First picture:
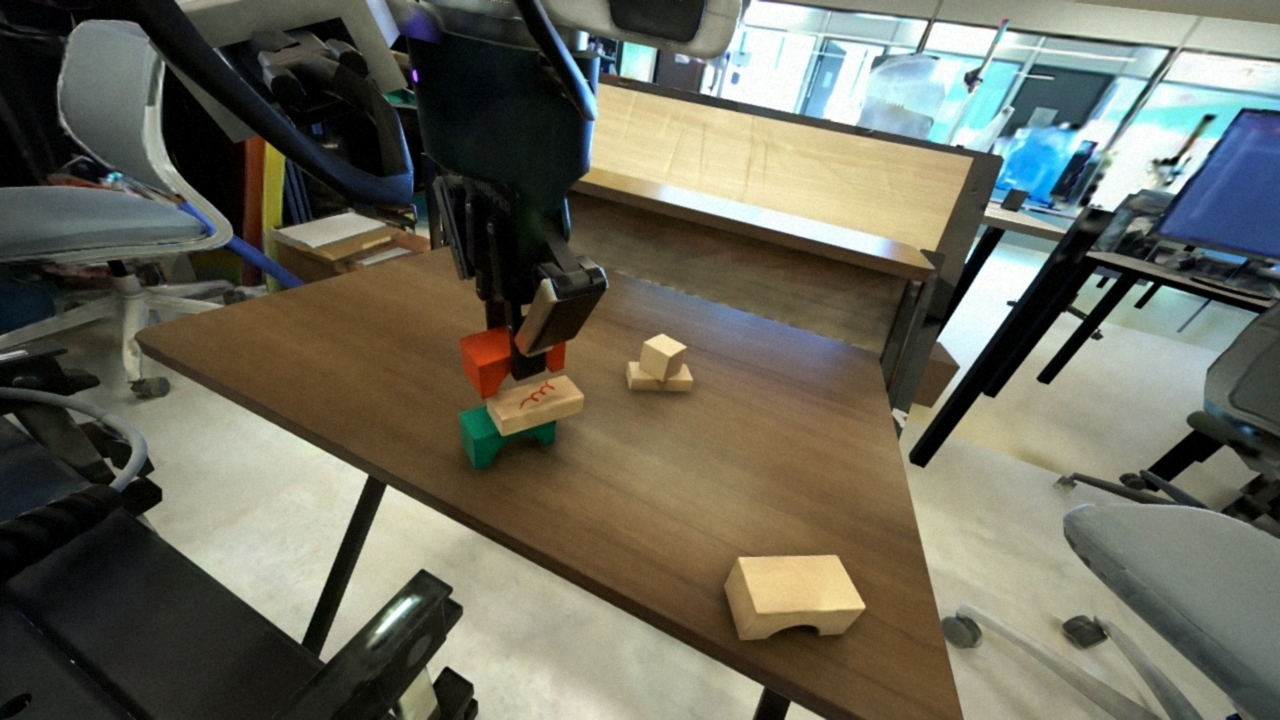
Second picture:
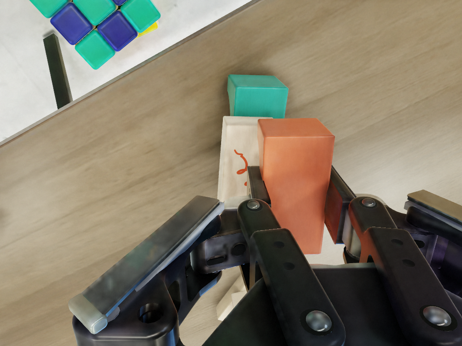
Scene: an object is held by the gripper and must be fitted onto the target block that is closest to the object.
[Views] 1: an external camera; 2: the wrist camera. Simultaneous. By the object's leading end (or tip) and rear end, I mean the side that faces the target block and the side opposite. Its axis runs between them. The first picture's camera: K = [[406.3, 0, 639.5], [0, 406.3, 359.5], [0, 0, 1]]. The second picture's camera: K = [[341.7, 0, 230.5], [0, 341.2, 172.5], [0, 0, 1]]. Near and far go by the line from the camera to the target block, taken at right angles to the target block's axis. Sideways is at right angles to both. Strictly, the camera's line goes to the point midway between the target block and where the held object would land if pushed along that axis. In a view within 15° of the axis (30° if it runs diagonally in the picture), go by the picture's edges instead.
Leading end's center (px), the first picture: [515, 370]
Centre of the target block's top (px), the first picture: [536, 395]
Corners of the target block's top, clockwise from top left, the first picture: [485, 394], [566, 374], [585, 395], [501, 420]
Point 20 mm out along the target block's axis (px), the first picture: [537, 371]
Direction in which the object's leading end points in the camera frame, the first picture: [-0.17, 0.74, 0.65]
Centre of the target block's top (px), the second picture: [247, 176]
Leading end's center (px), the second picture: [284, 173]
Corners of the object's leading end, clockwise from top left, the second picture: [257, 118], [317, 117], [307, 222], [254, 223]
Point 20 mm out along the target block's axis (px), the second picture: [255, 195]
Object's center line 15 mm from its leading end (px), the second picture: [289, 186]
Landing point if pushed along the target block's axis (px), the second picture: [277, 162]
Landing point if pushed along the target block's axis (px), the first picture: [515, 385]
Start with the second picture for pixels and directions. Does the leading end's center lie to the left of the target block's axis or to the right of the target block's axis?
Right
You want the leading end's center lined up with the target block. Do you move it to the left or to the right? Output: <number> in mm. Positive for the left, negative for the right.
18.3
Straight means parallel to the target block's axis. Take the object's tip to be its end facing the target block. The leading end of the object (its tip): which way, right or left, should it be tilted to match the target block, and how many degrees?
Left, 4.2°
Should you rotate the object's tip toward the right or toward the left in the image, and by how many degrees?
Toward the left, 4.2°
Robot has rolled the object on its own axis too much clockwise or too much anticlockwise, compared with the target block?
anticlockwise
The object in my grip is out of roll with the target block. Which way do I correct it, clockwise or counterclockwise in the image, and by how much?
Clockwise, by 4.5°.
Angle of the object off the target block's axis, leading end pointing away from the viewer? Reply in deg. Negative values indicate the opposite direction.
8.5
